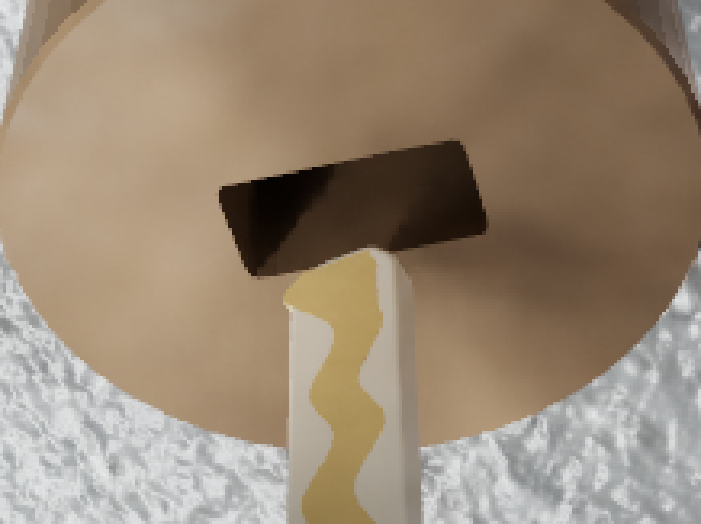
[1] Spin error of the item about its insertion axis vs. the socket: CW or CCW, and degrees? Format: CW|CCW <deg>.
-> CCW 12

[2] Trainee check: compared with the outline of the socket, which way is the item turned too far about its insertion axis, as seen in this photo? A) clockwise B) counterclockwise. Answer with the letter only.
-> B

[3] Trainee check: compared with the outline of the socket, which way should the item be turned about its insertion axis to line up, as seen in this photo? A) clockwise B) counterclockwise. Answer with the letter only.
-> A
